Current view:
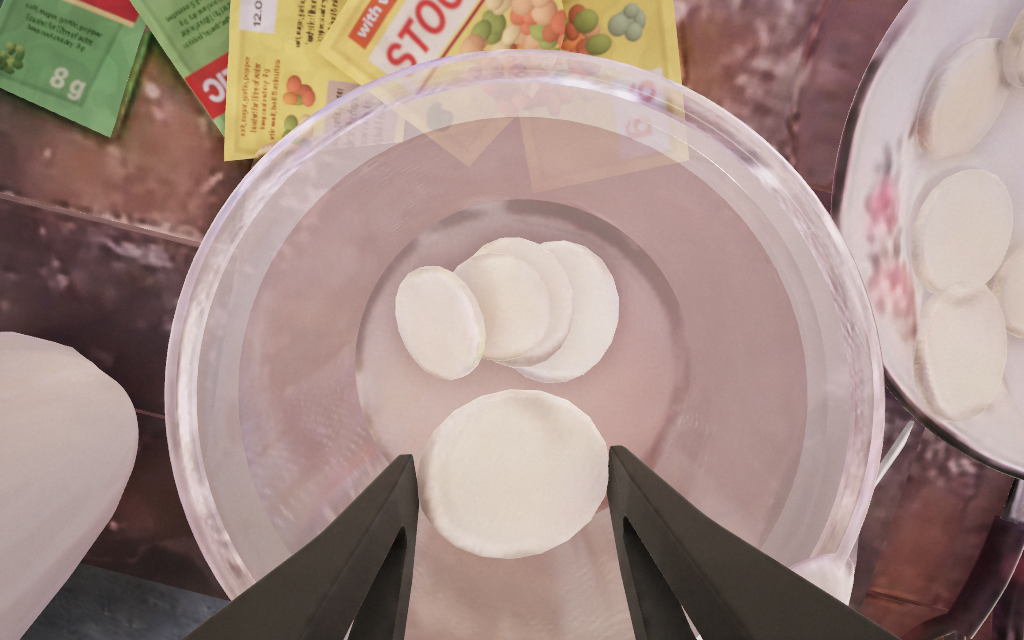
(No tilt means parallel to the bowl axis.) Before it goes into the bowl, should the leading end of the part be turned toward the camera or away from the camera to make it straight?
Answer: toward
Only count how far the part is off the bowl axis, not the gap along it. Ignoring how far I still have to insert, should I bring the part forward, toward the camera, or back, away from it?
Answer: I should bring it forward.
